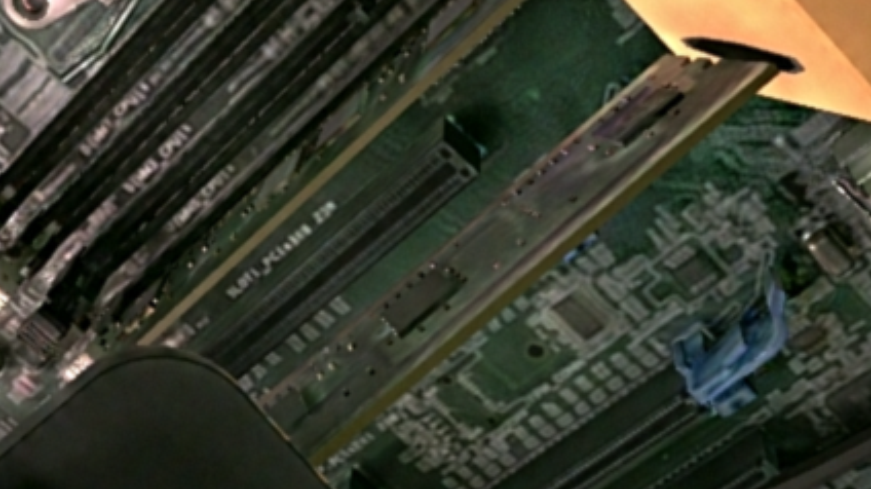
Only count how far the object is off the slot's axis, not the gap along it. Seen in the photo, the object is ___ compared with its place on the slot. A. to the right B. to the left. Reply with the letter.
B

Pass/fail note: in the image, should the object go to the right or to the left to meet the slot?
To the right

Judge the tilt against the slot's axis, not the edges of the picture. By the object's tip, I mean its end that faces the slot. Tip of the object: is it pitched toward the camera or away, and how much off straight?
Away, 6°

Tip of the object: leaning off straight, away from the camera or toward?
Away

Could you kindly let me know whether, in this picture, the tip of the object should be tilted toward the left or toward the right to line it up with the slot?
The tip should be tilted toward the left.

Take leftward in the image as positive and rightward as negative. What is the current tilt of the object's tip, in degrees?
-5°
